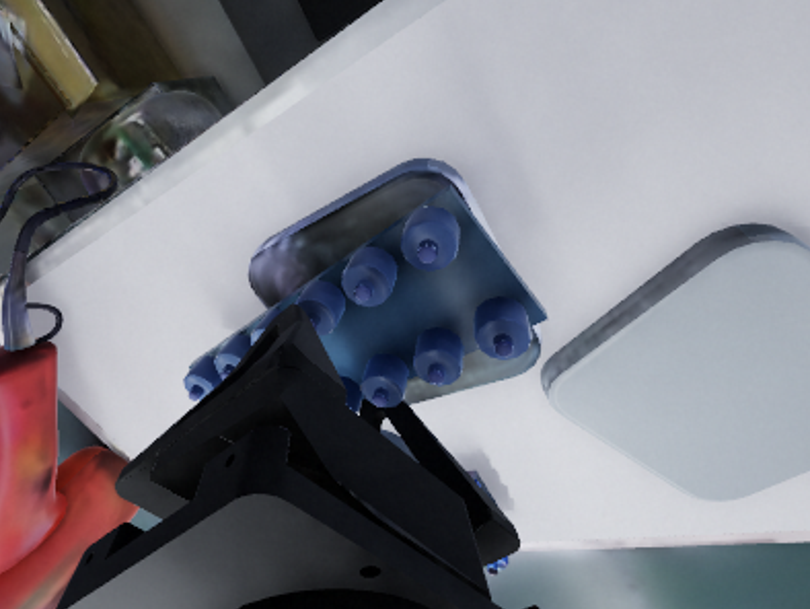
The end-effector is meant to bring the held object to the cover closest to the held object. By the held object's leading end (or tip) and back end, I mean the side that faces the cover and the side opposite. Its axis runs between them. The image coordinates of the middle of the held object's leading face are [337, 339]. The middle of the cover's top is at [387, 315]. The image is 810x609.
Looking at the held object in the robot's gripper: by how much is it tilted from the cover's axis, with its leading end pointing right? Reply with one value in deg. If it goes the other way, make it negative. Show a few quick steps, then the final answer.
Leading end at [337, 339]
10 mm back along its center line: [331, 353]
If it were straight, that would be at [332, 353]
The difference has a component of 0.7 px left
At about 2.23 px/mm, that's 0.7 / 2.23 = 0.3 mm
Its back end leans asin(0.3 / 10) = 2° that way, so its leading end points right
Final answer: 2

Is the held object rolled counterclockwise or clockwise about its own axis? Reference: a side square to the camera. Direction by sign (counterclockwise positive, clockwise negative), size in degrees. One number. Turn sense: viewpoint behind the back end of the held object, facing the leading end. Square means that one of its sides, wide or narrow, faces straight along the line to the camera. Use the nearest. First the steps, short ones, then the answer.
Across its leading end, its midline runs from [293, 291] to [379, 384]
Square to the camera, that would run from [278, 312] to [398, 367]
So it's rolled about 29° clockwise
Final answer: -29

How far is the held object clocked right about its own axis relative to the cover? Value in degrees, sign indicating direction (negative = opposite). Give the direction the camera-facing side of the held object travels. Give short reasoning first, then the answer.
Across its leading end, its midline runs from [293, 291] to [379, 384]
Matched to the cover, that would run from [300, 287] to [371, 387]
So it's rolled about 8° left
Final answer: -8

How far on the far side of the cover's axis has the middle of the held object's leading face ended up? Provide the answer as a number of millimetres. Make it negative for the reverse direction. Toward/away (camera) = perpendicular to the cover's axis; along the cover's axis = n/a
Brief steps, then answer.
Leading end at [337, 339], cover at [387, 315]
Gap along the axis ≈ 16.4 mm
Pushed straight on, it lands at [346, 319]
Its miss has a component of 16.6 px to the far side
Scale that way ≈ 1.62 px/mm
Offset = 16.6 / 1.62 = 10.2 mm
Final answer: 10.2

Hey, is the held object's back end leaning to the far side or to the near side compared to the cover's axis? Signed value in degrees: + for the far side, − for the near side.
1

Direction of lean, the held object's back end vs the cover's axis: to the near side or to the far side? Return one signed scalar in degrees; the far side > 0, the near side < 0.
1
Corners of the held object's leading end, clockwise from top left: [194, 360], [450, 183], [545, 310], [270, 432]
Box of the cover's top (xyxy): [231, 151, 555, 422]
